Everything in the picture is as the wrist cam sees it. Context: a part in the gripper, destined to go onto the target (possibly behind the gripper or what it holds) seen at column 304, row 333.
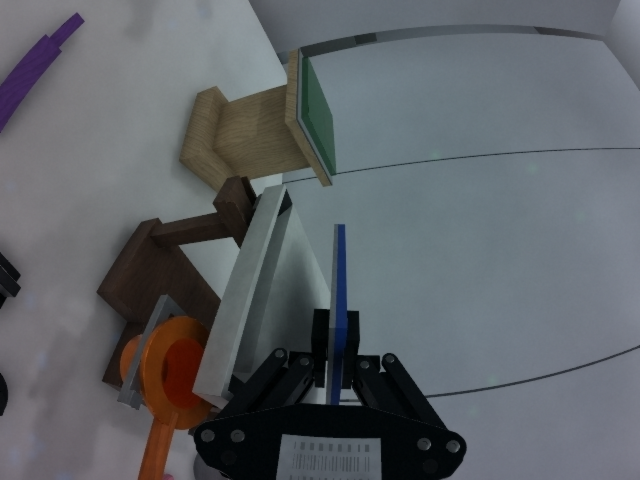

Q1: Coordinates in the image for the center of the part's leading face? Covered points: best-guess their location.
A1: (329, 334)
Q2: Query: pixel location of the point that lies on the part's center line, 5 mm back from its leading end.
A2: (337, 334)
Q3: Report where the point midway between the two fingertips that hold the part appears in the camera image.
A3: (336, 316)
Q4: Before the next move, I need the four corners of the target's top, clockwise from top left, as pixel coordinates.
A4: (285, 182), (336, 307), (323, 450), (220, 397)
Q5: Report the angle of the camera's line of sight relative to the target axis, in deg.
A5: 71 degrees
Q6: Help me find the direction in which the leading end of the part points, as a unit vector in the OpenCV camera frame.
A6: [-1.00, -0.04, 0.05]
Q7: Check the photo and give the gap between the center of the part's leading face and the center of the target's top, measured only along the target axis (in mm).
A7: 20 mm
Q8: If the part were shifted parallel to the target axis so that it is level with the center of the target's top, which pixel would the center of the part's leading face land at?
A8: (298, 335)
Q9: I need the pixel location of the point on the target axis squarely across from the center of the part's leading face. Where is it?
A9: (334, 332)
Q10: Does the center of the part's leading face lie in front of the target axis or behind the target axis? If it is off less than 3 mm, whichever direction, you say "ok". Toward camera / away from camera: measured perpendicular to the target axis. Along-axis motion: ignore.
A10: in front
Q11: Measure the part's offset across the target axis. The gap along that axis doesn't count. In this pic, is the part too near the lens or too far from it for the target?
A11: Too near
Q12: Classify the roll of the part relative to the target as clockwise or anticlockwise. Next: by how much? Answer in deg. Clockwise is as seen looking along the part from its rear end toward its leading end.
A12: clockwise, 16 degrees
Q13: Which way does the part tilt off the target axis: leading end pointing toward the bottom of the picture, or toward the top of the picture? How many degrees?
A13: up, 5 degrees
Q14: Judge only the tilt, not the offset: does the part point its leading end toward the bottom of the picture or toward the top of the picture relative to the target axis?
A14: up
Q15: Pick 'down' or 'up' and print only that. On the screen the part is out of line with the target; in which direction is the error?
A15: down
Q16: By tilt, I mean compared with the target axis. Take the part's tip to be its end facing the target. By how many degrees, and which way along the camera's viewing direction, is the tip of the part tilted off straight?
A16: 14° toward the camera
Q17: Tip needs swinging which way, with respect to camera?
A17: Away from the camera.
